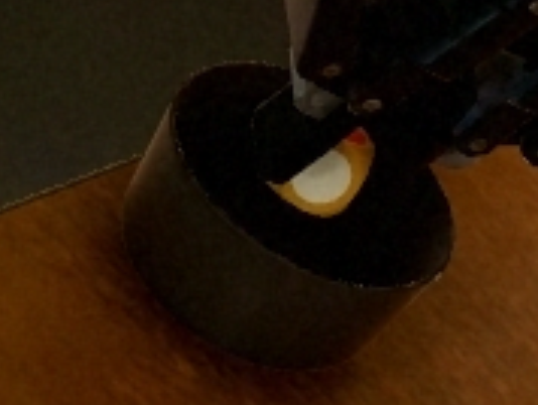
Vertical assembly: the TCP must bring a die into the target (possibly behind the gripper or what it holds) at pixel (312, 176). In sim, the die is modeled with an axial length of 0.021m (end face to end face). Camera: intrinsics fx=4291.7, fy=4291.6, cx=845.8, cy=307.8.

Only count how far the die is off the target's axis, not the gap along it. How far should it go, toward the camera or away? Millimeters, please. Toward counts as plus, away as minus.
-15 mm

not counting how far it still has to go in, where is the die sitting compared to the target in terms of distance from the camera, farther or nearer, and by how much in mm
nearer, 15 mm

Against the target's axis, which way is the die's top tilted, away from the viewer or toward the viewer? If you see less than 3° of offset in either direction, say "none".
Away

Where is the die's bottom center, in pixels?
(296, 193)

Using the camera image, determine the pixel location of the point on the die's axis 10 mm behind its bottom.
(316, 161)

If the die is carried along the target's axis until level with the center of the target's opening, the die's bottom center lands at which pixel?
(291, 199)
